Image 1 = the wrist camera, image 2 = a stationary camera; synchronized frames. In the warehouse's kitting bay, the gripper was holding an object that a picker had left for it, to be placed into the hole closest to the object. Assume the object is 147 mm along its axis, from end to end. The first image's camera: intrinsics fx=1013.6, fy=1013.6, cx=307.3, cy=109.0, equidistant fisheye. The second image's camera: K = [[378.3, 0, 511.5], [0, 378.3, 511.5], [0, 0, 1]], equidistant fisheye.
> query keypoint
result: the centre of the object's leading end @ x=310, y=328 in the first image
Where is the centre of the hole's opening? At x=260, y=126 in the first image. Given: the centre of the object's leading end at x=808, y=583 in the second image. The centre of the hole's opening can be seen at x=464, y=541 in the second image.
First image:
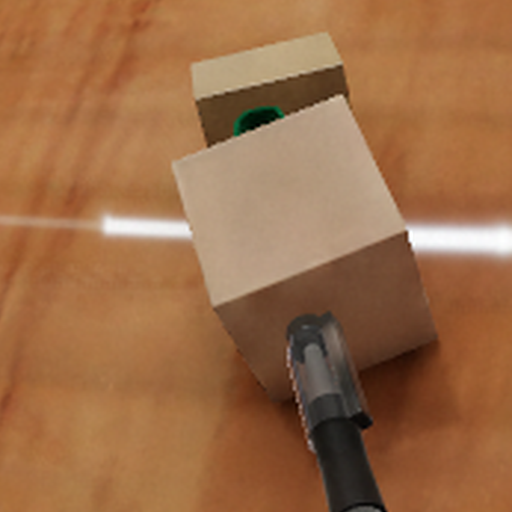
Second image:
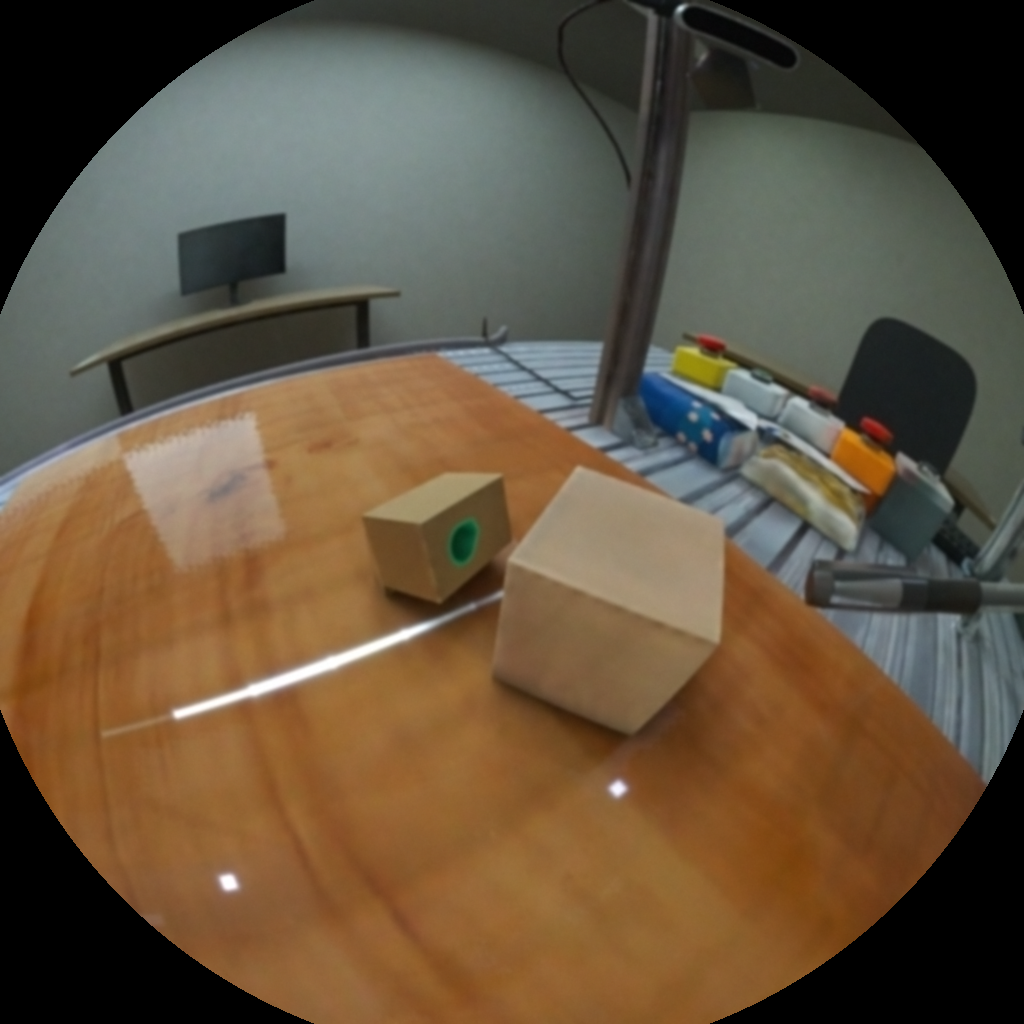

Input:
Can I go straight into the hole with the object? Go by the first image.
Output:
Yes. It's lined up and straight, so slide it straight in.
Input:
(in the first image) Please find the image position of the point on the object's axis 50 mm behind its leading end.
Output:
x=349, y=464
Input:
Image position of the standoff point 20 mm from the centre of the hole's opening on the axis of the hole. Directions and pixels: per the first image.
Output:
x=266, y=151
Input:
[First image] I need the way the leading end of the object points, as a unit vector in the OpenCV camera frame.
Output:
[-0.16, -0.41, 0.90]
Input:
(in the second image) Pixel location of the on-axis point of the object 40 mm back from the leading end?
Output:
x=916, y=591
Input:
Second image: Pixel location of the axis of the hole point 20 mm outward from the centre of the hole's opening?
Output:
x=508, y=547
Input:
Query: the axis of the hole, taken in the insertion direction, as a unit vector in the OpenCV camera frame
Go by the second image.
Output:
[-0.85, -0.07, 0.52]
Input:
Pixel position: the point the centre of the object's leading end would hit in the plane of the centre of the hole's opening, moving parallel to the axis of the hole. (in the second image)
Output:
x=464, y=541
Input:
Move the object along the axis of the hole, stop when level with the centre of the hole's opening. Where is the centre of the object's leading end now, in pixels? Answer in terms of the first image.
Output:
x=260, y=126
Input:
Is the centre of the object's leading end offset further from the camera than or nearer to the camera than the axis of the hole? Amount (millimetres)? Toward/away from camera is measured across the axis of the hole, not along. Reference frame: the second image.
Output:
further, 0.1 mm
